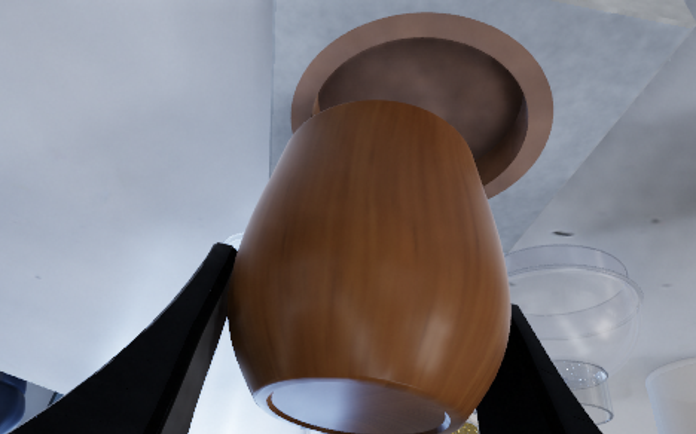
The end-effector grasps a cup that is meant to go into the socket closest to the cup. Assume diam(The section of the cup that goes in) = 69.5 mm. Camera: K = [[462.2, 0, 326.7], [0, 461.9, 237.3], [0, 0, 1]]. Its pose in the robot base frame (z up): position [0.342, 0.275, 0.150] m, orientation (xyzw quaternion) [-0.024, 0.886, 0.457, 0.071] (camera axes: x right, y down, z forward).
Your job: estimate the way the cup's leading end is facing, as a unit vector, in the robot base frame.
[0.03, 0.02, -1.00]
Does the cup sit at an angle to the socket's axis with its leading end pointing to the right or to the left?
left
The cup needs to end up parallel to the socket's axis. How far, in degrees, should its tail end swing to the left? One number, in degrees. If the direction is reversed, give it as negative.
+2
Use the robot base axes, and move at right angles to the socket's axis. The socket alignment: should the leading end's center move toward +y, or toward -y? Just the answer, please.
-y
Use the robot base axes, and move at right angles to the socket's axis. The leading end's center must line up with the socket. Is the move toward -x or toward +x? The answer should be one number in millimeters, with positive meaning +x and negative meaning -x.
-11.7
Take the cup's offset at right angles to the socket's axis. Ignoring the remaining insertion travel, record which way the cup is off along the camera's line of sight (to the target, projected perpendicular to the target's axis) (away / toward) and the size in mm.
Away, 6.7 mm
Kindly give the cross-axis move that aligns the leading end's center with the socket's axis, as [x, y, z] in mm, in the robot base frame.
[-11.7, -7.1, 0.0]
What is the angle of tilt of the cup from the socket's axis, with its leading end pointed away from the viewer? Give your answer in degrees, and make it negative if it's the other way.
+1
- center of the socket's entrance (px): [414, 135]
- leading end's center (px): [375, 176]
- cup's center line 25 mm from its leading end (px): [371, 234]
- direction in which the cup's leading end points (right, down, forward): [0.12, -0.80, 0.59]
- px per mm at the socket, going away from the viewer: 2.2
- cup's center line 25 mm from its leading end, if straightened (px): [369, 235]
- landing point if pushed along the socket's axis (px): [379, 147]
